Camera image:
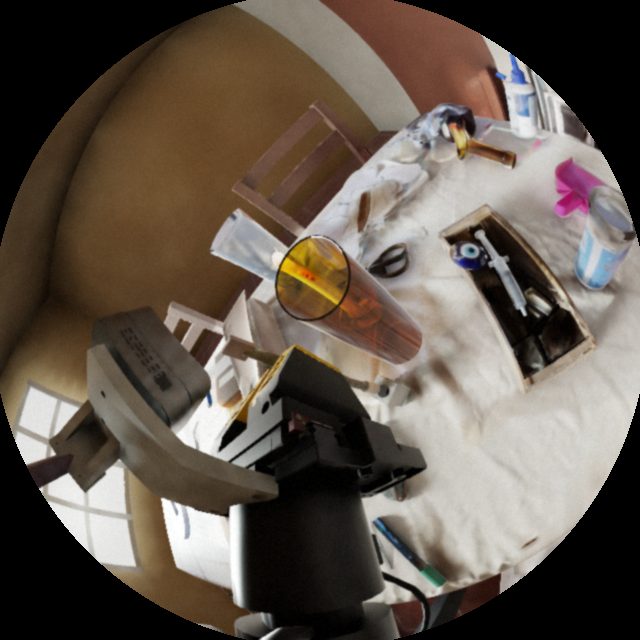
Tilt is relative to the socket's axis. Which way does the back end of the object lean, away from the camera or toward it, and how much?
Away from the camera, 2 degrees.
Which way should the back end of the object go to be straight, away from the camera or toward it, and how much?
Toward the camera, 2 degrees.
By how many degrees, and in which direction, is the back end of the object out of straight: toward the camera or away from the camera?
2°, away from the camera
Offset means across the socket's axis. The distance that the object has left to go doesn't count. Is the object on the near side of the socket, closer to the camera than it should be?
No
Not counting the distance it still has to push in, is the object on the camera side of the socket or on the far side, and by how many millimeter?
On the far side, 8.5 mm.
